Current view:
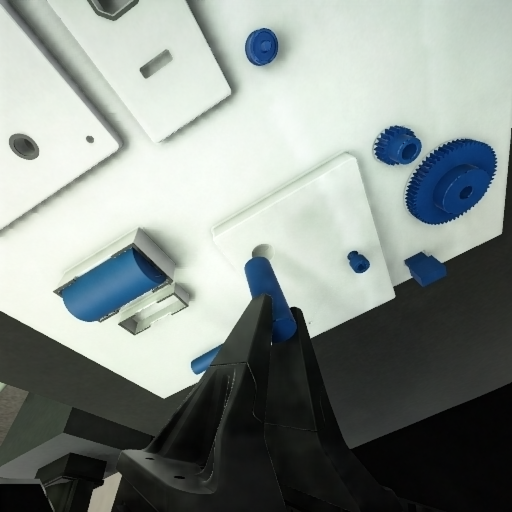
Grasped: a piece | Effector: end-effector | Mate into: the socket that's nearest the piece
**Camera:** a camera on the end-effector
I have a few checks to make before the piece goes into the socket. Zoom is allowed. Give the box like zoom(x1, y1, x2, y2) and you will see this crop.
zoom(150, 170, 340, 360)
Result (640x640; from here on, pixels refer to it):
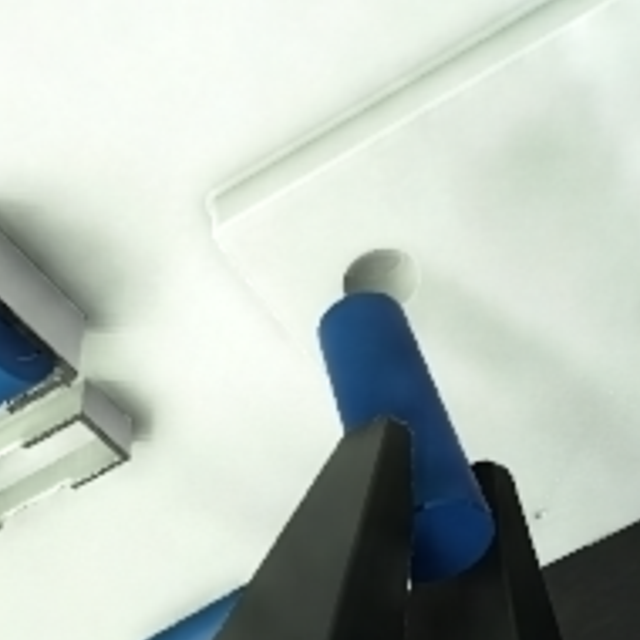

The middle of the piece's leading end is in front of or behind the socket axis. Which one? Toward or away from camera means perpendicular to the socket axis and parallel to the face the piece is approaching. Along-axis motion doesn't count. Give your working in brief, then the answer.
Leading end at (361, 327), socket at (381, 282)
Gap along the axis ≈ 31.5 mm
Pushed straight in, it lands at (334, 235)
Its miss has a component of 58.8 px toward the viewer
Scale that way ≈ 3.91 px/mm
Offset = 58.8 / 3.91 = 15.0 mm
Answer: In front

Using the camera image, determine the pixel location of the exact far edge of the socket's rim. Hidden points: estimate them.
(390, 311)

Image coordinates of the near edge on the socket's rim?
(372, 251)

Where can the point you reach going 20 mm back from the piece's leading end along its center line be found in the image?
(387, 401)

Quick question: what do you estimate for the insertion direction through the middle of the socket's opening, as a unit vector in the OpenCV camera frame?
[-0.17, -0.57, 0.80]

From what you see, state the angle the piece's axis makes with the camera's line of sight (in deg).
38°

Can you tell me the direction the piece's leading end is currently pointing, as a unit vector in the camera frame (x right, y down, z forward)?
[-0.20, -0.55, 0.81]

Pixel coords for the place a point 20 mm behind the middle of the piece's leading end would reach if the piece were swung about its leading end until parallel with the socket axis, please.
(384, 403)

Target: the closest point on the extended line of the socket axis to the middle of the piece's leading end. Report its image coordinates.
(414, 376)
